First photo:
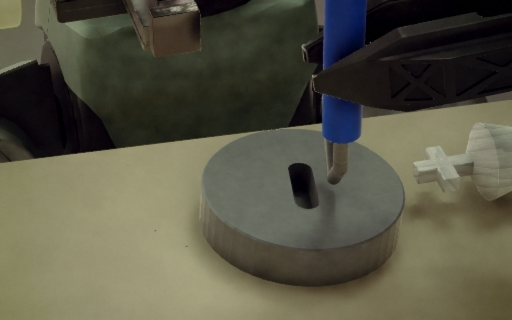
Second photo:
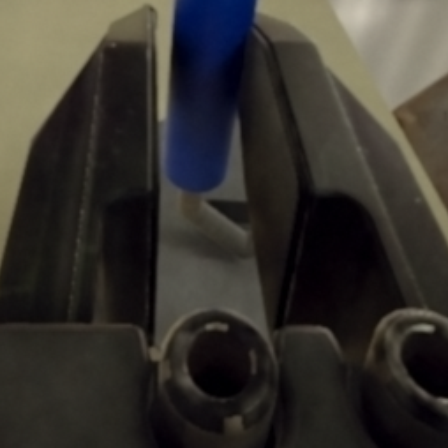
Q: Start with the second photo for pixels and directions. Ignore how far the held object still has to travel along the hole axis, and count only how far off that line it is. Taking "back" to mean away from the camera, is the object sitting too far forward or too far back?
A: too far forward

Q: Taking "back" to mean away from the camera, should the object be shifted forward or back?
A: back

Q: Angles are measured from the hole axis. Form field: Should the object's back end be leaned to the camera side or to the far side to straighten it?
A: The back end should be leaned 5° to the camera side.

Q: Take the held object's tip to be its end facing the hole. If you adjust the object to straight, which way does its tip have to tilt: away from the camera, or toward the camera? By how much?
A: Away from the camera, 5 degrees
